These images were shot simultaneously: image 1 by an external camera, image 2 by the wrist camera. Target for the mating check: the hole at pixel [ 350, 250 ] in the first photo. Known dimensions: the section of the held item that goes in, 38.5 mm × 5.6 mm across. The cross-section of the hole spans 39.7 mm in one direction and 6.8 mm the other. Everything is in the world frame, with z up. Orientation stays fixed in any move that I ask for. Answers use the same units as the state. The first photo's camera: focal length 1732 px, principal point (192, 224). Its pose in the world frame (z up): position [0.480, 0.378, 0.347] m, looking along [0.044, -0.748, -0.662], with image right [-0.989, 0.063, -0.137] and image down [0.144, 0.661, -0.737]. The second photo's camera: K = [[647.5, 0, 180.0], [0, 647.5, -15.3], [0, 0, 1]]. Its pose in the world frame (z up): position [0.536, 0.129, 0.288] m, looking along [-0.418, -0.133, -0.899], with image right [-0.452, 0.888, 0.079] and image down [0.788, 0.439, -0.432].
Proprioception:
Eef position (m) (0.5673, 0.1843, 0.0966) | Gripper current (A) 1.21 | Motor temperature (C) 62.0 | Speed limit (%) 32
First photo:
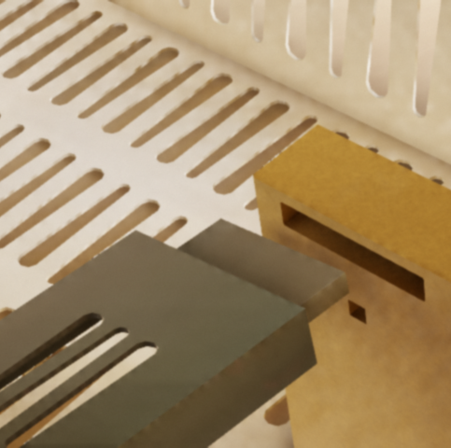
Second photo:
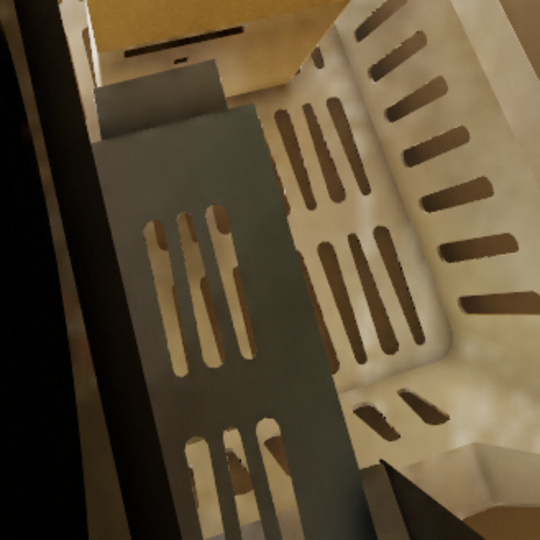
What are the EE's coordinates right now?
(0.5673, 0.1843, 0.0966)

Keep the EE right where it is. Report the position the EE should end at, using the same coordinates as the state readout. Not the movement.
(0.5673, 0.1843, 0.0966)

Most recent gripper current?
1.21 A
